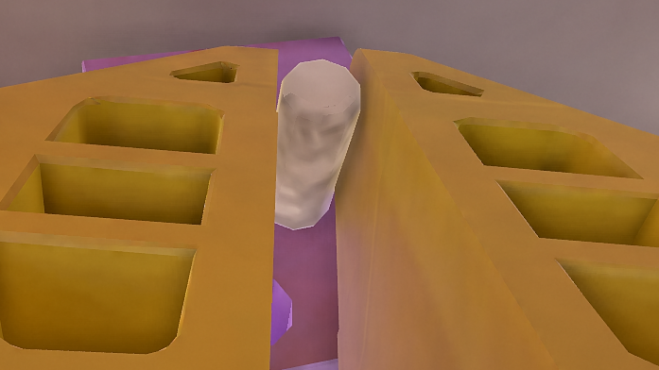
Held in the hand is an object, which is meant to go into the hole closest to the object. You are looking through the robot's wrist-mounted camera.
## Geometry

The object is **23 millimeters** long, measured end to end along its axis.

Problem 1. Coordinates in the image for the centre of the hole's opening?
[245, 308]
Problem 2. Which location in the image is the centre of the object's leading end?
[293, 203]
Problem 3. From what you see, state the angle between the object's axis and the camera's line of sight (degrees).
30 degrees
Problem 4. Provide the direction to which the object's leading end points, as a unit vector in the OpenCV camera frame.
[-0.11, 0.51, 0.85]
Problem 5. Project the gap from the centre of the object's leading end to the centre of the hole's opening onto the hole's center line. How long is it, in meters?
0.0177 m
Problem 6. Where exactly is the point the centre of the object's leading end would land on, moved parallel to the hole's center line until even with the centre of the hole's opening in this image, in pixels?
[277, 299]
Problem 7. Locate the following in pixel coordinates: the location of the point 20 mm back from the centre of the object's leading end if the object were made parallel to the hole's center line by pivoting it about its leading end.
[316, 65]
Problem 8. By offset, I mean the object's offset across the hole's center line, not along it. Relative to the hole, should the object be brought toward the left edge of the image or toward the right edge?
It should be brought toward the left edge.
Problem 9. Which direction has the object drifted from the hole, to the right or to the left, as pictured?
It has drifted to the right.
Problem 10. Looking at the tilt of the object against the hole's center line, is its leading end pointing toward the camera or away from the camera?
away
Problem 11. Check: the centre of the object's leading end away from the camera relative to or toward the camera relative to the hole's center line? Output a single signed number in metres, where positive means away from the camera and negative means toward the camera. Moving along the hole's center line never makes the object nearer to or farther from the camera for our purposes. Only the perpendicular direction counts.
+0.0022
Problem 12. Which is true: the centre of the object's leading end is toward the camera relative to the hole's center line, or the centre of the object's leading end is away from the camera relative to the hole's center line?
away
